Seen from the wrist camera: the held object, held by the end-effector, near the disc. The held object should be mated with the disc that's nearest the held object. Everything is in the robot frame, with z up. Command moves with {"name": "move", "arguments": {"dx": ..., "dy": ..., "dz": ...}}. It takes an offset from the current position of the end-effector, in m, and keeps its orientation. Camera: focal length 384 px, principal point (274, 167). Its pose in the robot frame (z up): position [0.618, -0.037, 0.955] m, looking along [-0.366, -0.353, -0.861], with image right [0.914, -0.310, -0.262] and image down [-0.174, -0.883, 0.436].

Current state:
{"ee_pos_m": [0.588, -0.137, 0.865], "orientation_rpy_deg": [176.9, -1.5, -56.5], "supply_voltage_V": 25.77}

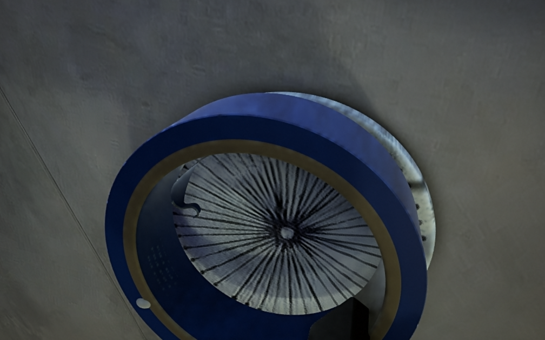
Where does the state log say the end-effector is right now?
[0.588, -0.137, 0.865]
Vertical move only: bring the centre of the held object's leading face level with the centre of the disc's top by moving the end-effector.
{"name": "move", "arguments": {"dx": 0.000, "dy": 0.000, "dz": -0.011}}
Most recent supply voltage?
25.77 V
